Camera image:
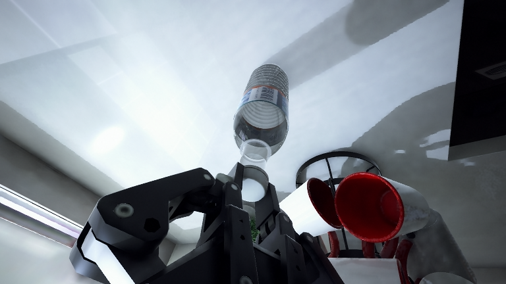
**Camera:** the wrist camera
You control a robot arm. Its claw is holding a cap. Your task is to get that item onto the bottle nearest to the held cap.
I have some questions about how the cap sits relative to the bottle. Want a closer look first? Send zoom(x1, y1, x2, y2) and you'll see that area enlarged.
zoom(200, 110, 300, 210)
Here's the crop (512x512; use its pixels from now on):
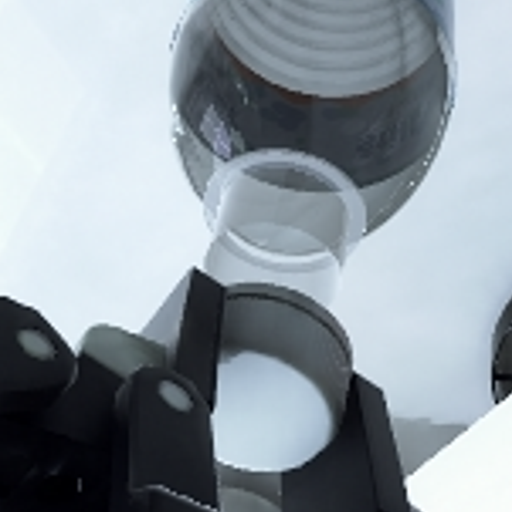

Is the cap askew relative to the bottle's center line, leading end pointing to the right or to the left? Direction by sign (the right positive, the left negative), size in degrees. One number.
4

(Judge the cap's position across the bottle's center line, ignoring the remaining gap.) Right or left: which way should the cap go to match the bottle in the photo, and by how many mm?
Left, 1.5 mm

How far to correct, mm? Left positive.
1.5 mm

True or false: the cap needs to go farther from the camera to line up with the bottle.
False

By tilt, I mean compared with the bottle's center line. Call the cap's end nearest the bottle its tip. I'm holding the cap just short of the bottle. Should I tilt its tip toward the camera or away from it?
Toward the camera.

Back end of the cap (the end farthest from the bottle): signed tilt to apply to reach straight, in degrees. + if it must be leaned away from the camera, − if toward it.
7°

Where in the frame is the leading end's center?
[266, 349]

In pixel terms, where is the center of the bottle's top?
[283, 218]

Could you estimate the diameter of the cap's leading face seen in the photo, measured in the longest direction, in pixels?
175

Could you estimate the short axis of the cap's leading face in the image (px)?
126

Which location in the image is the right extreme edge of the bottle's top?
[365, 234]

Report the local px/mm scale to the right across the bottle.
5.2

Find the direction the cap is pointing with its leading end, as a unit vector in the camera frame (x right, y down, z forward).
[0.19, -0.52, 0.83]

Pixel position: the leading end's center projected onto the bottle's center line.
[260, 333]

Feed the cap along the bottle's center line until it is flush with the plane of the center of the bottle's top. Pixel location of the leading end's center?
[288, 234]
